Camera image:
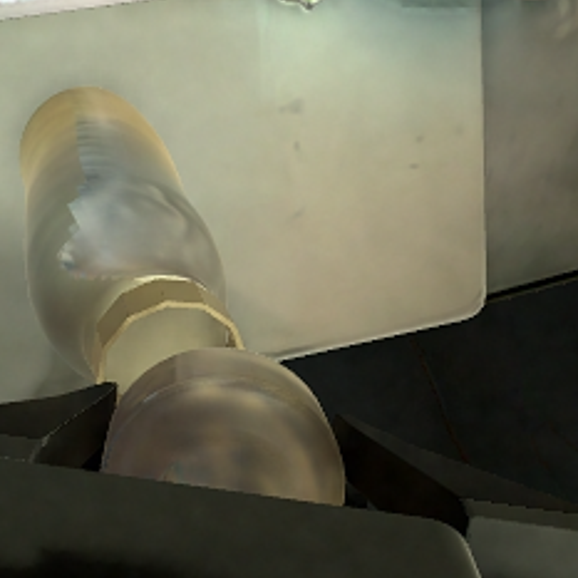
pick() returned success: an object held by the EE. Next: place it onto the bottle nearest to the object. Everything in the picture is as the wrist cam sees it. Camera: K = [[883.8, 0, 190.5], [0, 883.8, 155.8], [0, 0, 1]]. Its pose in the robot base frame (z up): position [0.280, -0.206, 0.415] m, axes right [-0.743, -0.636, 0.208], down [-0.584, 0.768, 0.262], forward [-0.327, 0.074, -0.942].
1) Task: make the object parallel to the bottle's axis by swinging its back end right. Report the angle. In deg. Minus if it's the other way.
12
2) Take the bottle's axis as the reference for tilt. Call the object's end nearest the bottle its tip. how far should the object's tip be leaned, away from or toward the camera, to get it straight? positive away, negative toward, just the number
-12°
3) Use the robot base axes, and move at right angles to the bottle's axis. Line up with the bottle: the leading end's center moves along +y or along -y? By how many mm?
8.1 mm +y
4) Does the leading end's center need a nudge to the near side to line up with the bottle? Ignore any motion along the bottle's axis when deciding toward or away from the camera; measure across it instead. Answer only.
no
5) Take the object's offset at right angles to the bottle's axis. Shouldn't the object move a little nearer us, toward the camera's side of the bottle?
No
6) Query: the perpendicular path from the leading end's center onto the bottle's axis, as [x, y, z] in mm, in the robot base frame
[-7.9, 8.1, 0.0]
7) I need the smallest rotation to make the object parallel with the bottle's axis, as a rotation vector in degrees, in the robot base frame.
[4, -16, 0]
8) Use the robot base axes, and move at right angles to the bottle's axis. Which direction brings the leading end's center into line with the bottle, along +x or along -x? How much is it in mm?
7.9 mm -x
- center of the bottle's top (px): (173, 371)
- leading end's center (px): (218, 447)
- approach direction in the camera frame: [-0.21, -0.26, 0.94]
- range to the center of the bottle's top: 23.2 cm
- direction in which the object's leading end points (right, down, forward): [0.05, -0.15, 0.99]
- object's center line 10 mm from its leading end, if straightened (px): (231, 478)
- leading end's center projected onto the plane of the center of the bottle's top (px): (170, 331)
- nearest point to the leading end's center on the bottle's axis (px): (221, 495)
